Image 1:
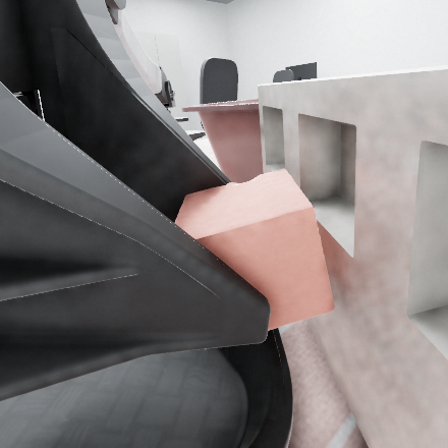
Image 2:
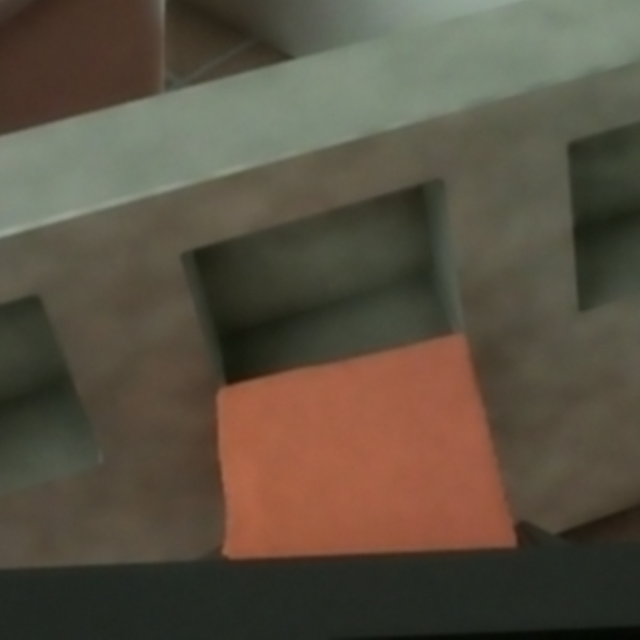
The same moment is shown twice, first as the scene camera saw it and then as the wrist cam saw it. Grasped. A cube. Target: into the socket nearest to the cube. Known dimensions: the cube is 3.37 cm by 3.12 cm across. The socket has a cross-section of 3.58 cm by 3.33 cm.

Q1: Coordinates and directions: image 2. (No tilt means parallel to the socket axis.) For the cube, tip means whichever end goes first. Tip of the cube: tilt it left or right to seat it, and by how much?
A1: Left by 6°
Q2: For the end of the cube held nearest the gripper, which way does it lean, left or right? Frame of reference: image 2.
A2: left
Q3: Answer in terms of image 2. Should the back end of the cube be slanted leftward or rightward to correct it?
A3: It should be slanted rightward.
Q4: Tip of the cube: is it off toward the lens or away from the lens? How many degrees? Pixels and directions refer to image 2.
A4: Toward the lens, 10°
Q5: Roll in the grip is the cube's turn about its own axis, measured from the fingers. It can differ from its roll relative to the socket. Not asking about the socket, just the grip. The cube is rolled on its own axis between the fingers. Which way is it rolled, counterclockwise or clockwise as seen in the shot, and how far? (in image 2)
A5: Counterclockwise, 5°
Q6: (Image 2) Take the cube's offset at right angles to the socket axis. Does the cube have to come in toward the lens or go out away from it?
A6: in
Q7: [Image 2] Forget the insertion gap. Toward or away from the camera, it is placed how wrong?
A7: Too far away from the camera
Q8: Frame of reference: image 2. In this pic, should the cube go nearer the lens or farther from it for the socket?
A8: Nearer
